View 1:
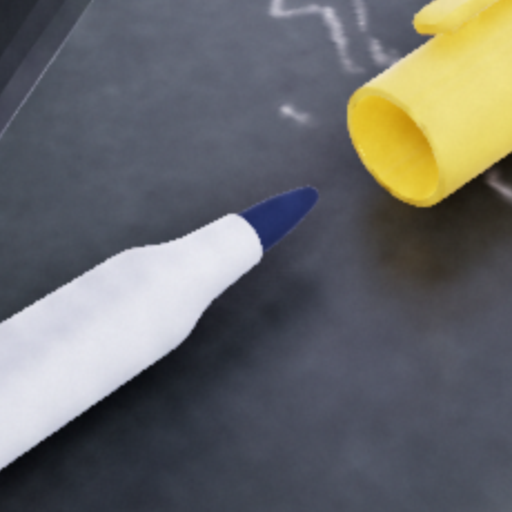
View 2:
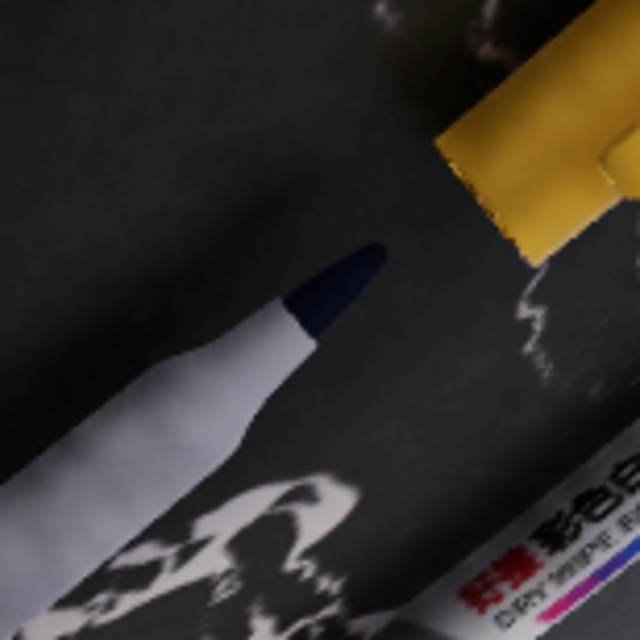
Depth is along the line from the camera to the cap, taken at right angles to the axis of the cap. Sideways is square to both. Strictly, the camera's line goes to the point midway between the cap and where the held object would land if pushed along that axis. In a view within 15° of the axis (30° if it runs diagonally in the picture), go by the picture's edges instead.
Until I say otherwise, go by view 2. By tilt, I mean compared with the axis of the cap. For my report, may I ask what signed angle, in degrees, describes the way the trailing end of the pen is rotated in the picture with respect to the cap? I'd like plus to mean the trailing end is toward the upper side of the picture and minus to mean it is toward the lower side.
-2°

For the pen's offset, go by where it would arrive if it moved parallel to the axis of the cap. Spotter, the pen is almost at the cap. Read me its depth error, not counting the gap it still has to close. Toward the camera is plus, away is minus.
+1.0 mm

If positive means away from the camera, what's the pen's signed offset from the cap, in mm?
-1.0 mm

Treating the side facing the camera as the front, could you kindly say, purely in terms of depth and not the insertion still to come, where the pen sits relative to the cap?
In front of it

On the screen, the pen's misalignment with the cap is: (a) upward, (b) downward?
(a) upward

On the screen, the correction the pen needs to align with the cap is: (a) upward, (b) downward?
(b) downward
